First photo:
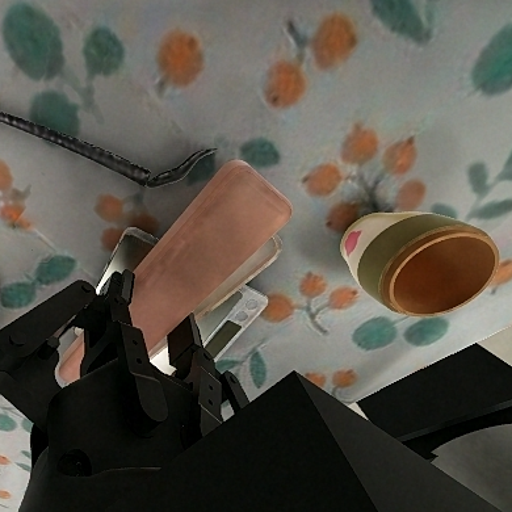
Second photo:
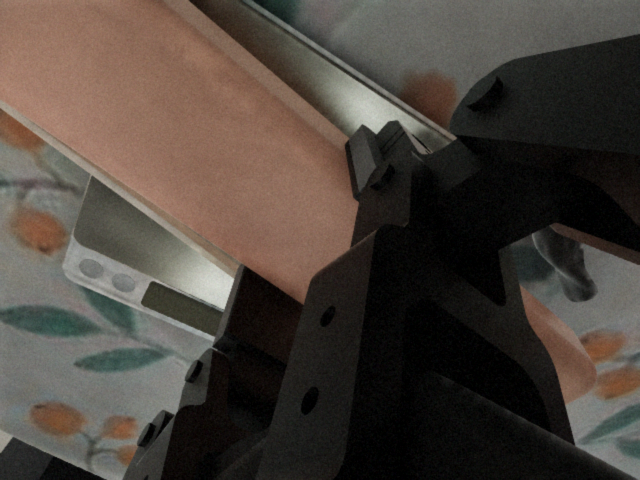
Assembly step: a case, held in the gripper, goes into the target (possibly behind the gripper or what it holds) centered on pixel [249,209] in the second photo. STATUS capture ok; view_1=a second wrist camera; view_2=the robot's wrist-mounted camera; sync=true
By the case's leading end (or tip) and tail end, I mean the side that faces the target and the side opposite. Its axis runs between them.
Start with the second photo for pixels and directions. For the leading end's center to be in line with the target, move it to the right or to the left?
Left

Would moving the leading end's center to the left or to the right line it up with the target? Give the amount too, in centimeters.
2.52 cm left

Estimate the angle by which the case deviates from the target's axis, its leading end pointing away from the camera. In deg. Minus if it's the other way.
+0.4

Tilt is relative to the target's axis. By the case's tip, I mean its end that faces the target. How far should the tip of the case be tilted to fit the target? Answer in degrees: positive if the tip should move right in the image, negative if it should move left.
-1.8°

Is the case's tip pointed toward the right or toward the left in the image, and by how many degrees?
Toward the right, 1.8°

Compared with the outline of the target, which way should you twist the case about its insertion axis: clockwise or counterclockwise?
Twist it clockwise.

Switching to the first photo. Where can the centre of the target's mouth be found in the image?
(154, 320)

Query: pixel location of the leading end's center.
(153, 294)

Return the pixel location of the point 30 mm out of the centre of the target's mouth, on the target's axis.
(153, 349)

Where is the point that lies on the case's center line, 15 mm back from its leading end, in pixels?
(153, 307)

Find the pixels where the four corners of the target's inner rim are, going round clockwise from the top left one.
(57, 374), (237, 202), (284, 248), (98, 399)

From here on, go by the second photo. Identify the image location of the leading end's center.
(330, 218)

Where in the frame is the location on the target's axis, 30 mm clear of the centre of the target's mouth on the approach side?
(228, 261)

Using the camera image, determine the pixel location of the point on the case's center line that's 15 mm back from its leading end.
(328, 241)

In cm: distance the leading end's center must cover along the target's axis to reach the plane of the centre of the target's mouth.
0.44 cm

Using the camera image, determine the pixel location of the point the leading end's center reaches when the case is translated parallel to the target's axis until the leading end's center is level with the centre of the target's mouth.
(330, 211)

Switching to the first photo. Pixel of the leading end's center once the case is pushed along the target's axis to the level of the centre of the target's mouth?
(153, 291)

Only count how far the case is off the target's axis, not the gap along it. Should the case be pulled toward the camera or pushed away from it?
pushed

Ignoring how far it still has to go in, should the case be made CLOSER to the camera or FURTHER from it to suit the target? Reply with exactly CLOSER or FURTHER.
FURTHER
